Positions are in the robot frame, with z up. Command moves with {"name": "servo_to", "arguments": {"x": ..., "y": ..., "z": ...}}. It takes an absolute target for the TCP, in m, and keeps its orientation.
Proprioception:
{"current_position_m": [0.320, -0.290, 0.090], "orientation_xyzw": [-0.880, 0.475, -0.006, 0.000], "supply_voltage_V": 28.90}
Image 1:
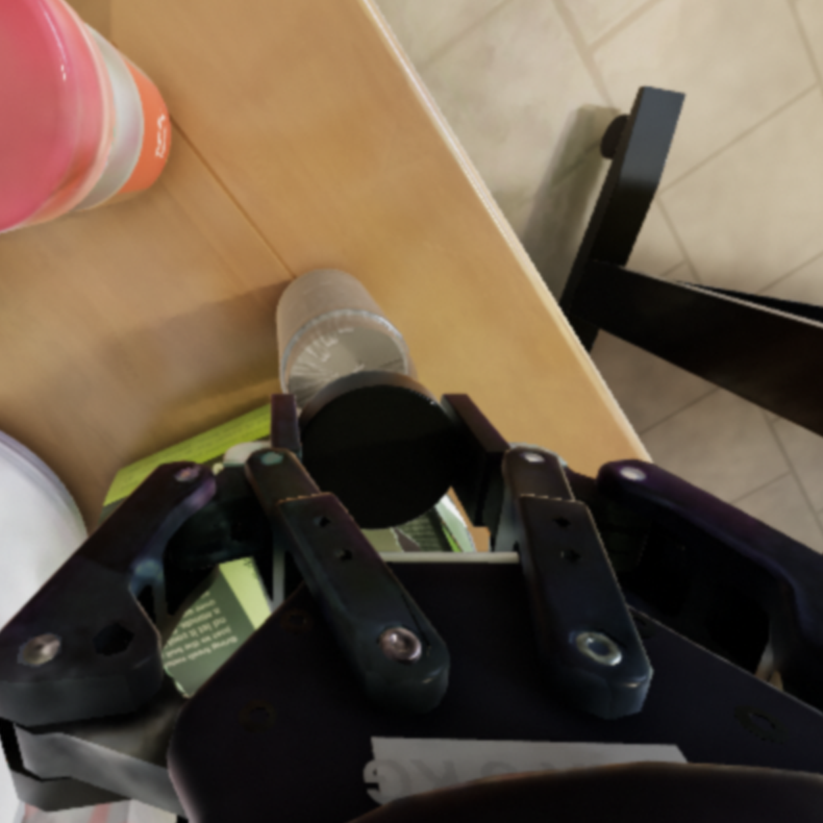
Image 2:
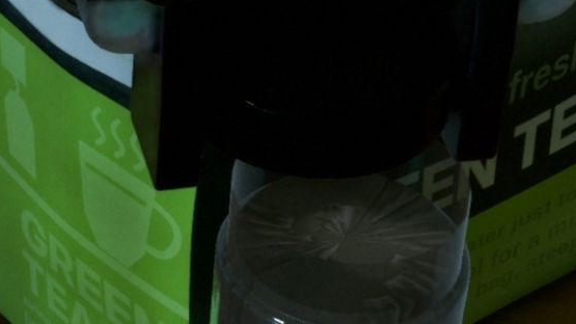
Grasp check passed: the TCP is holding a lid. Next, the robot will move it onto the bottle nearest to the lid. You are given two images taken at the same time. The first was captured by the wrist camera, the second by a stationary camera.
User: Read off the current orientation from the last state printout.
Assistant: [-0.880, 0.475, -0.006, 0.000]

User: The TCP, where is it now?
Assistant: [0.320, -0.290, 0.090]

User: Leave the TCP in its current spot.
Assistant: {"name": "servo_to", "arguments": {"x": 0.320, "y": -0.290, "z": 0.090}}
